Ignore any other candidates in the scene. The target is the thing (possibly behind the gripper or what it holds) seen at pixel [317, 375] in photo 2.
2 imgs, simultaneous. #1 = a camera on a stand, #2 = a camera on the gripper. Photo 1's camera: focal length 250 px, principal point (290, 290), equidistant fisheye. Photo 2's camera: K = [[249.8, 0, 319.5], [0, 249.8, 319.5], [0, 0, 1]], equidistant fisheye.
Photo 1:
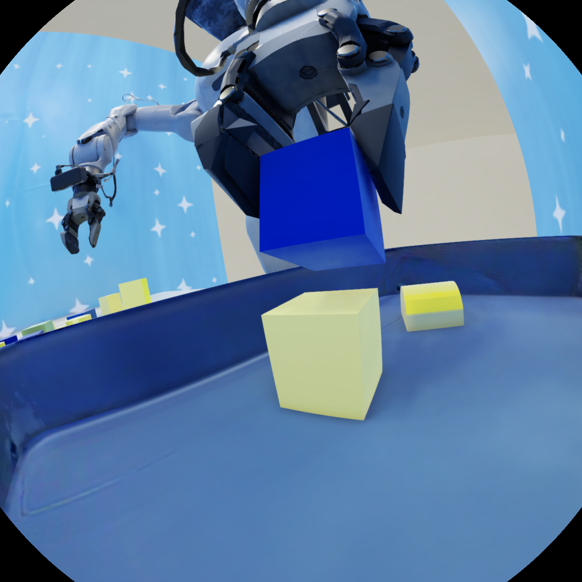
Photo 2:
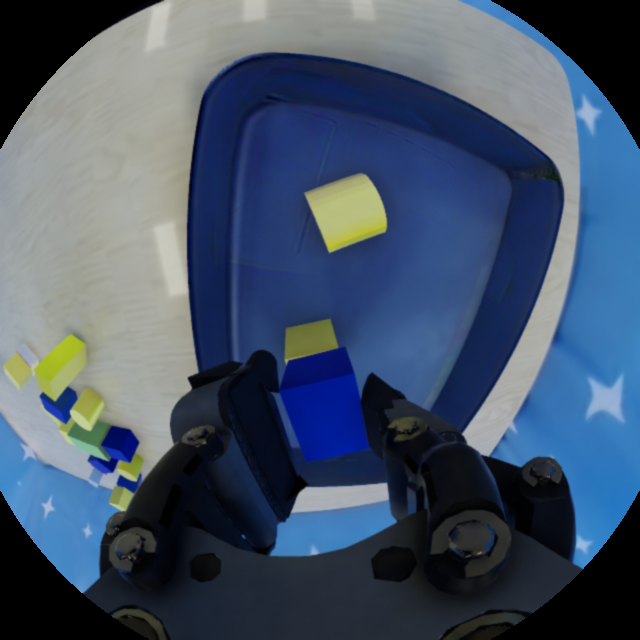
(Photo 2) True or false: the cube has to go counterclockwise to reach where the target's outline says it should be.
False.

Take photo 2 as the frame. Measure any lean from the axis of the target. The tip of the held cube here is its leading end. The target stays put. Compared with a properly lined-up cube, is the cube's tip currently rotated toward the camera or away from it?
The tip is rotated 16° away from the camera.

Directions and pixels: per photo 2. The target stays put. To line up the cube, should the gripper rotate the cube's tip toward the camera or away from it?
Rotate the tip 16° toward the camera.

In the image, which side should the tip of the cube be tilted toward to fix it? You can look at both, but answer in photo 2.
Left

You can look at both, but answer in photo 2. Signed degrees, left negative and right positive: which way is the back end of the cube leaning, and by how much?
-2°

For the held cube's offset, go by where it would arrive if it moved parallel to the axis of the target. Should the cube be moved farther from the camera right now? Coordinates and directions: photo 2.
Yes

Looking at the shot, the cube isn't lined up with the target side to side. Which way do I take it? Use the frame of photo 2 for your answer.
Left

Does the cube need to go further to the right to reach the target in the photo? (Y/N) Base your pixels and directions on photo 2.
N

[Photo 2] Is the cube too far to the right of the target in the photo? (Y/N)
Y
